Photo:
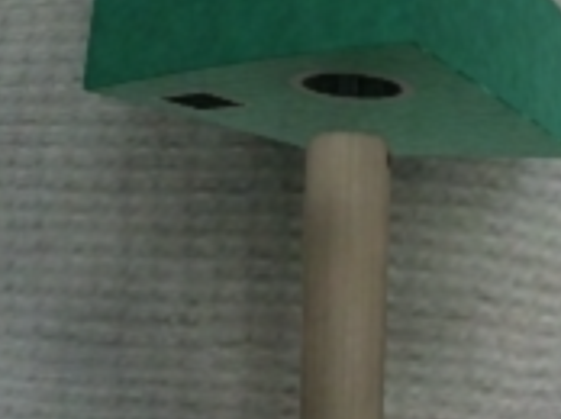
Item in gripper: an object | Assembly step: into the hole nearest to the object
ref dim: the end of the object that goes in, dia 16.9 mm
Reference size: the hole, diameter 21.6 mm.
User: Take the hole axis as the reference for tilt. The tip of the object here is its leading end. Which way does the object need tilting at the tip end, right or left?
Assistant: Right

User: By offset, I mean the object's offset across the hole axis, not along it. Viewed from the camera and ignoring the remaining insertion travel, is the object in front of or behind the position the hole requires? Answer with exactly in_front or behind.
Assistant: in_front

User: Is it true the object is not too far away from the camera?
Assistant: Yes
